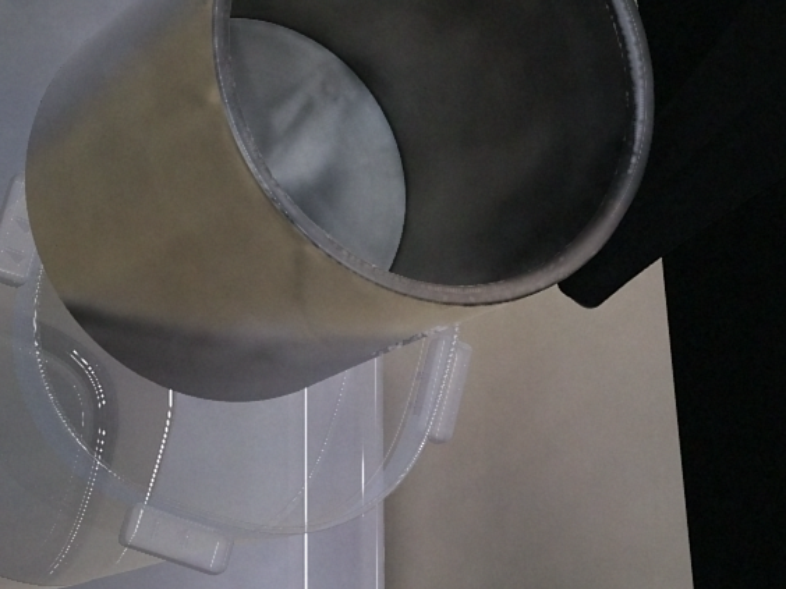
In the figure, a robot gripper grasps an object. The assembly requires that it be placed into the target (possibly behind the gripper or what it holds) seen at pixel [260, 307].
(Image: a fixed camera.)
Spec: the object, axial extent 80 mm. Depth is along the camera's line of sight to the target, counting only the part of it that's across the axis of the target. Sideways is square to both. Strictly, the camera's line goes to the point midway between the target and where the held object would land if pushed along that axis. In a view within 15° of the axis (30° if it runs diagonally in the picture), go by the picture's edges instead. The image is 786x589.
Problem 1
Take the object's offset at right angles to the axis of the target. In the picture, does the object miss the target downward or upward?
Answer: It misses upward in the picture.

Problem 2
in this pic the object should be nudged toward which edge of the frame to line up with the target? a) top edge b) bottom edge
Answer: b

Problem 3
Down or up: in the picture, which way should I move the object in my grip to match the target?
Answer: down
